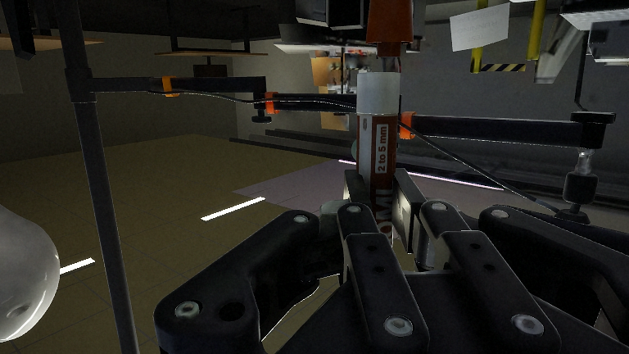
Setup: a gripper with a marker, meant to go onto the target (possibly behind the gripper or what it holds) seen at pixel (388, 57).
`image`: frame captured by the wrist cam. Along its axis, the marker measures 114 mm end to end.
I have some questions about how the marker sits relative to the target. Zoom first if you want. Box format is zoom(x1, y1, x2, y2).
zoom(320, 10, 450, 140)
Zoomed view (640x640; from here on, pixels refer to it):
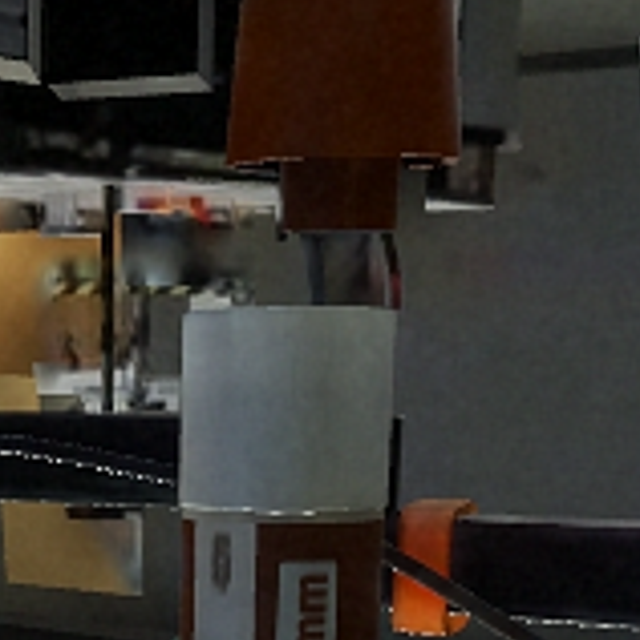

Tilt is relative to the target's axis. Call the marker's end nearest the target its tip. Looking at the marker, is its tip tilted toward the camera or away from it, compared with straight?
away

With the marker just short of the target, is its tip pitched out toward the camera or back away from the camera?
Back away from the camera

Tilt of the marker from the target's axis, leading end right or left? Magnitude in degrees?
0.0 deg

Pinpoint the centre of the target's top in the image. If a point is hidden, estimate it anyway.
(338, 232)

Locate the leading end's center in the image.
(288, 310)

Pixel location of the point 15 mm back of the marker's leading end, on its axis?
(283, 488)

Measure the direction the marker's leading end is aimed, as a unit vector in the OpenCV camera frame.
[-0.01, -0.97, -0.23]

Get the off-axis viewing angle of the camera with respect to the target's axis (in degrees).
88.3

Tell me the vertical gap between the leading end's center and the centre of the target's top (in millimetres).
6

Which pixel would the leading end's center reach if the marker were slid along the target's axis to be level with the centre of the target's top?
(290, 234)

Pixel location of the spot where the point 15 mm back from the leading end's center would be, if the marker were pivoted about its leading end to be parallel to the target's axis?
(283, 487)
